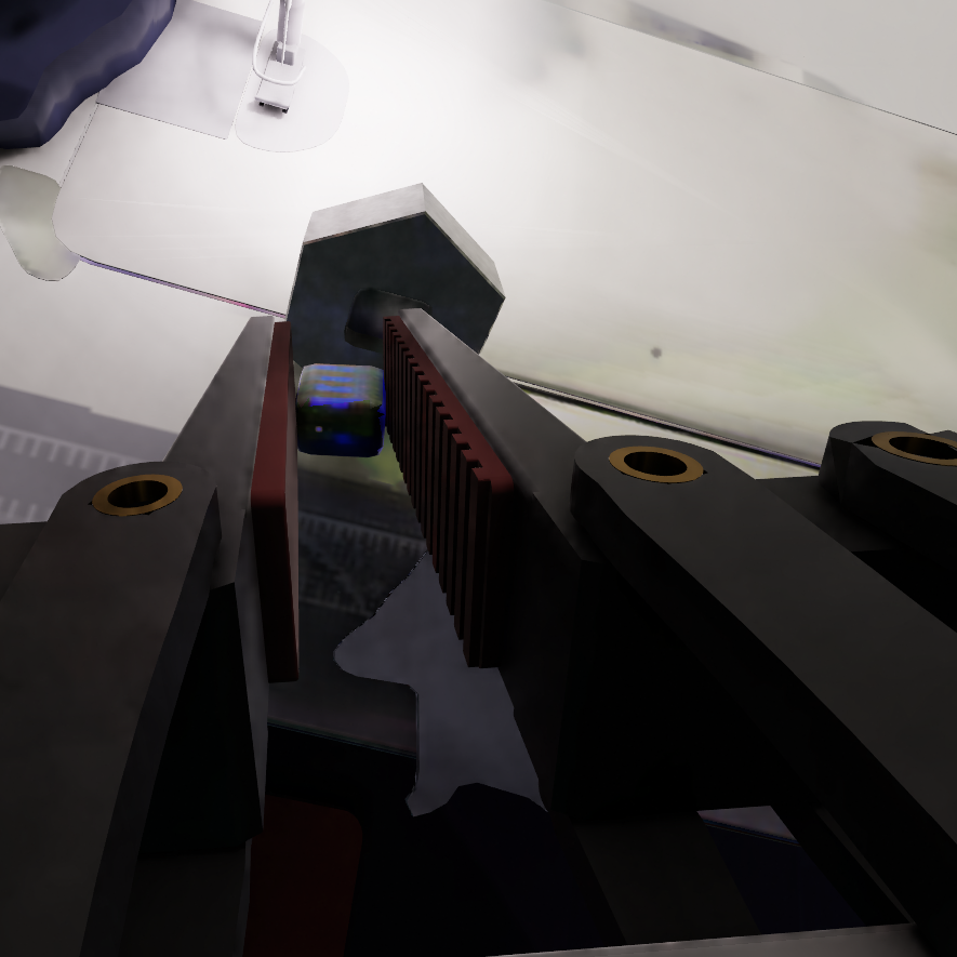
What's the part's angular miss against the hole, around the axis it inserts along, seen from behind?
14 degrees counterclockwise
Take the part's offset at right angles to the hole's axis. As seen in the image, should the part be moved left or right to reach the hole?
Right
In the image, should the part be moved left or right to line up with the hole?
Right
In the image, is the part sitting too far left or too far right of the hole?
Left
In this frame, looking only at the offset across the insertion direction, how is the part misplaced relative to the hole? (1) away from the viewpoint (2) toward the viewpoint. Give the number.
2
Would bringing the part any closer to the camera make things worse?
Yes
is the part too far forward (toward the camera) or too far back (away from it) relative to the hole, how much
too far forward, 7 mm
